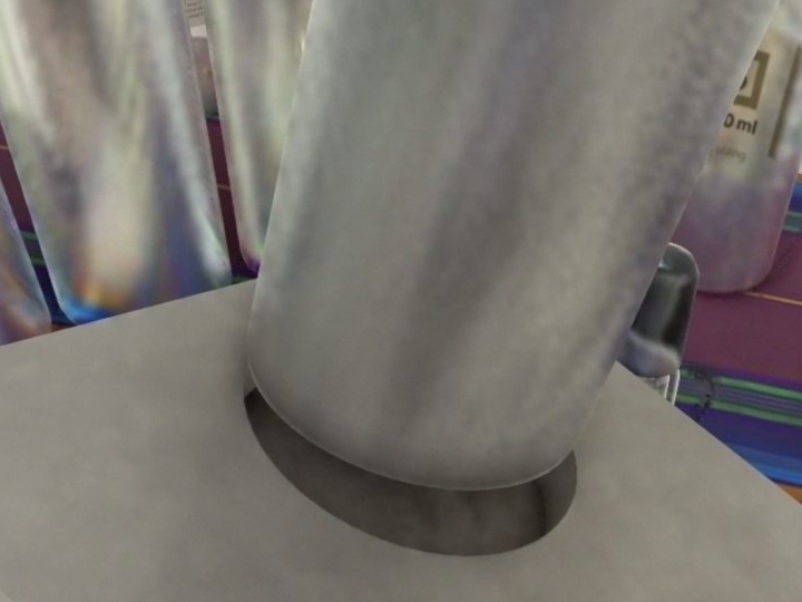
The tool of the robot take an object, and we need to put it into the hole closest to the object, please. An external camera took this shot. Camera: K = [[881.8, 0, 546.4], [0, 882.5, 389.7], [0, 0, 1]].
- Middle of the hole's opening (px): (421, 418)
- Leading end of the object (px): (420, 381)
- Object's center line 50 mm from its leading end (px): (520, 66)
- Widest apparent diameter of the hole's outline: 352 px
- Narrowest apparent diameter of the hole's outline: 218 px
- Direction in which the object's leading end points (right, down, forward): [-0.33, 0.80, 0.50]
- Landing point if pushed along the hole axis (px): (412, 398)
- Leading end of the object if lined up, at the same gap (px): (429, 401)

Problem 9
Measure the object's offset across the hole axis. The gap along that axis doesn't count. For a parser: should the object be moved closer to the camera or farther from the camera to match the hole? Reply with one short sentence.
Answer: It should be moved closer to the camera.

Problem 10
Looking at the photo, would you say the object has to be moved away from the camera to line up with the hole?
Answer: No

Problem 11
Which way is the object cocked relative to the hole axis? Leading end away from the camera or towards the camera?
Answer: Towards

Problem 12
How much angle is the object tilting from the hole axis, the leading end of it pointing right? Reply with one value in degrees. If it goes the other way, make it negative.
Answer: 6

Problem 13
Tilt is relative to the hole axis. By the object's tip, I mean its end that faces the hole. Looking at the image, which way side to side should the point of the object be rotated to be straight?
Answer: Left
